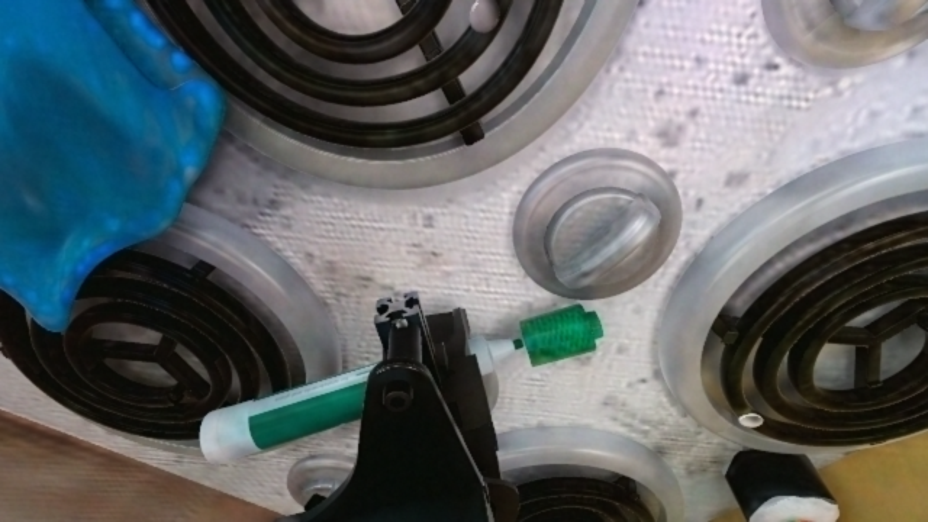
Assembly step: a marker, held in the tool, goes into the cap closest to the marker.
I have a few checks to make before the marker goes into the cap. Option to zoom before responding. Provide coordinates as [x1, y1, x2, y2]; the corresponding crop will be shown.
[420, 280, 570, 430]
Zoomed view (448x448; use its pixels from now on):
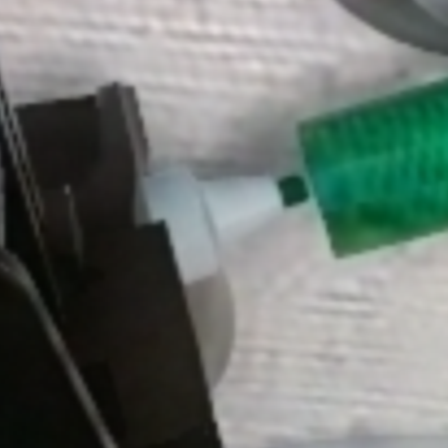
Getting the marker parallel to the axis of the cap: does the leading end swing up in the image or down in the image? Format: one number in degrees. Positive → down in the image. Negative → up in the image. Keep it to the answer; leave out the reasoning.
2
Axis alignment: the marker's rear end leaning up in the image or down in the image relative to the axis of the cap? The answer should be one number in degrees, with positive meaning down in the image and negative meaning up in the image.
2
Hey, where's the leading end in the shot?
(305, 186)
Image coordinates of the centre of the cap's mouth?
(313, 190)
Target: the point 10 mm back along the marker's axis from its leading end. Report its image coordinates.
(228, 210)
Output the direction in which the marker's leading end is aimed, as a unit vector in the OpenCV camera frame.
[0.96, -0.27, 0.10]
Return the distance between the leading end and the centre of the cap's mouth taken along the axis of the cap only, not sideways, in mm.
1
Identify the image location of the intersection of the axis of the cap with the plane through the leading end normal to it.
(306, 192)
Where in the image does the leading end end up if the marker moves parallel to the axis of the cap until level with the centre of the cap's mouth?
(312, 184)
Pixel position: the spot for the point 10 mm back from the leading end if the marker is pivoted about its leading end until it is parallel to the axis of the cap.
(227, 208)
